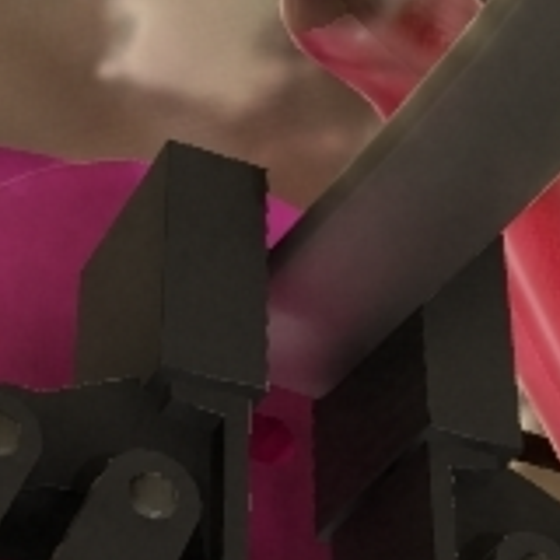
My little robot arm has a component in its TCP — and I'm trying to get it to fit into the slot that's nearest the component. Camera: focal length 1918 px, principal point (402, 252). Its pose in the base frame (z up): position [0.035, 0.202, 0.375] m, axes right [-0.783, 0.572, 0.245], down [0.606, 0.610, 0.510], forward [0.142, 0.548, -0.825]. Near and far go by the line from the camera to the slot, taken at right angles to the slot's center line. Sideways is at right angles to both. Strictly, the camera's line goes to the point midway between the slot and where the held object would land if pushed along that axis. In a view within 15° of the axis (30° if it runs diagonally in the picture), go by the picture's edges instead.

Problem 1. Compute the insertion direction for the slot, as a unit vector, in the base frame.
[0.81, 0.44, -0.37]
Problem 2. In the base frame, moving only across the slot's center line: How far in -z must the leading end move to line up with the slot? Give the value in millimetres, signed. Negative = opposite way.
2
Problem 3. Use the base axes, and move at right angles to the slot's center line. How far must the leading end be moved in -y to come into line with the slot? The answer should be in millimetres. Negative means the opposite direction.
-1
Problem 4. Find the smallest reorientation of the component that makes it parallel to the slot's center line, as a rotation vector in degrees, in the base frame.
[2, -6, -4]
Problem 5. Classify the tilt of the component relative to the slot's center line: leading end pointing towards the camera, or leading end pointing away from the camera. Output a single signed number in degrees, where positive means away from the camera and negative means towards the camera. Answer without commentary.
7
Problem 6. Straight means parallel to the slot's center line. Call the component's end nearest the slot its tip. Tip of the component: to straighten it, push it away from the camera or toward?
Toward
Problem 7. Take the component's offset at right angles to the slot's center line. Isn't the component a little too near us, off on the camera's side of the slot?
Yes
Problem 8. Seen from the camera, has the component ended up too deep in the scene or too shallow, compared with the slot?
Too shallow
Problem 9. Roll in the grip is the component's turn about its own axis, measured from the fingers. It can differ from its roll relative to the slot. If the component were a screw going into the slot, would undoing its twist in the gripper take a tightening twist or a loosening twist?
It would take a loosening twist of 4 degrees.
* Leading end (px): (261, 366)
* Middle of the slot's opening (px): (216, 425)
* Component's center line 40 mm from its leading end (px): (492, 72)
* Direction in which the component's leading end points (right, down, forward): [-0.42, 0.50, 0.76]
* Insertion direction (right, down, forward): [-0.47, 0.57, 0.67]
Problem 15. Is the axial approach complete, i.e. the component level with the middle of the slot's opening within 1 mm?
No
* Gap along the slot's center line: 12 mm
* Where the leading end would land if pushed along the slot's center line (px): (196, 447)
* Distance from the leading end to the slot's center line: 3 mm
